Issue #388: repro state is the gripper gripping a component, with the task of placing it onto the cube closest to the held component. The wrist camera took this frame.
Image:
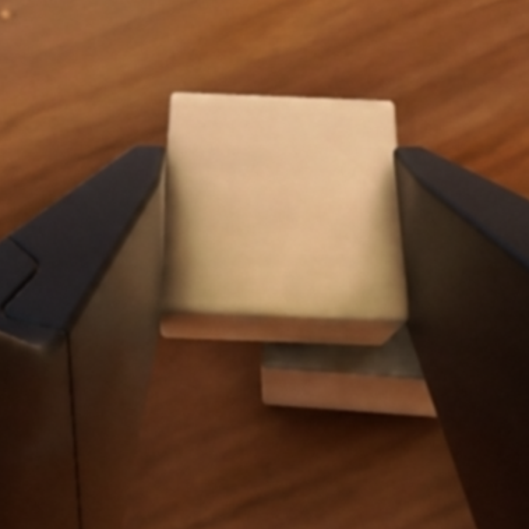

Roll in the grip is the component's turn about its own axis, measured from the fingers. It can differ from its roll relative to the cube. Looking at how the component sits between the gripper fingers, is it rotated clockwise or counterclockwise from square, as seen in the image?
Clockwise
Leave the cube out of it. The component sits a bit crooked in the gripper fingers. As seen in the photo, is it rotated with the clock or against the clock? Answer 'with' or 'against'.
with
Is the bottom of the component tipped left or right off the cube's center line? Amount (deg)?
left, 4 degrees
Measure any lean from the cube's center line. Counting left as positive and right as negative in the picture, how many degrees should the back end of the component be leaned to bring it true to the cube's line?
4°
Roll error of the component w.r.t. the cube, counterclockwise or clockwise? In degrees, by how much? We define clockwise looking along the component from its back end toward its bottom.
counterclockwise, 3 degrees
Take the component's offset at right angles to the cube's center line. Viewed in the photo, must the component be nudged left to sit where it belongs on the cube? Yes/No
No
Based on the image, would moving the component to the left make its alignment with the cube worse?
Yes
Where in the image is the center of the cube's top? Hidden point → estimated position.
(371,266)
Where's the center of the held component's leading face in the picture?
(272,237)
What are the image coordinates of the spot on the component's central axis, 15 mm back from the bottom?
(282,200)
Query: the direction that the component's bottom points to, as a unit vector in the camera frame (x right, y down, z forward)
[-0.01, 0.45, 0.89]
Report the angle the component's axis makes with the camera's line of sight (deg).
18 degrees
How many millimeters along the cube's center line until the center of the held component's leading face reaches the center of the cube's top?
1.5 mm
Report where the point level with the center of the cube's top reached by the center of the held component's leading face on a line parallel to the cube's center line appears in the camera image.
(272,240)
